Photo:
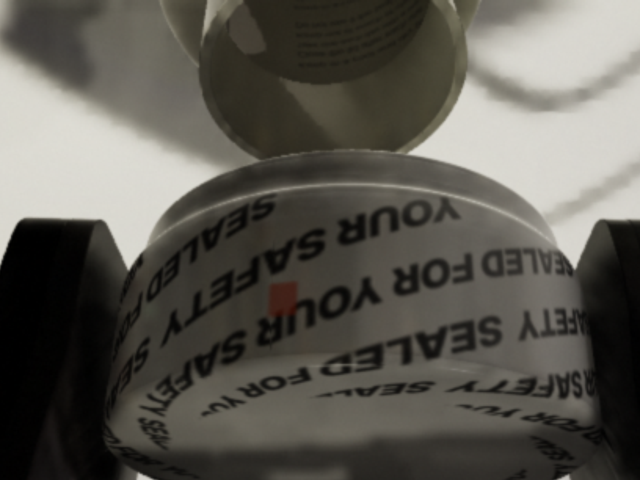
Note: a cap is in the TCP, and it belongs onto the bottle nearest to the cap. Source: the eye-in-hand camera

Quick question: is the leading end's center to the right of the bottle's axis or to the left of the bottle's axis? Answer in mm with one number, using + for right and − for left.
-0.6
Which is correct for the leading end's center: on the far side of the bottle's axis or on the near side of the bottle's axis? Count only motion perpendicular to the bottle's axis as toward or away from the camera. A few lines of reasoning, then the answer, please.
Leading end at [351, 275], bottle at [334, 81]
Gap along the axis ≈ 32.9 mm
Pushed straight on, it lands at [325, 50]
Its miss has a component of 32.0 px to the near side
Scale that way ≈ 6.87 px/mm
Offset = 32.0 / 6.87 = 4.7 mm
=> near side
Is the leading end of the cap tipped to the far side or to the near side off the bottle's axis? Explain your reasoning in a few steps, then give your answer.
If it were straight, the cap would be seen about 54° from end-on
It's seen about 60° from end-on
Its back end leans 60 - 54 = 6° to the far side, so its leading end points to the near side
=> near side
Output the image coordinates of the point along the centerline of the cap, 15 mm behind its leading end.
[350, 432]
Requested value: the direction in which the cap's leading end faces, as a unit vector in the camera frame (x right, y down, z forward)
[0.01, -0.89, 0.46]
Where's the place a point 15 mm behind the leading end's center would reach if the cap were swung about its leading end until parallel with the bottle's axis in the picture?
[367, 424]
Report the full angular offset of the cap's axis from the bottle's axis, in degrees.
9 degrees
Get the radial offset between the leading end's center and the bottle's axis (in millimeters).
4.7 mm
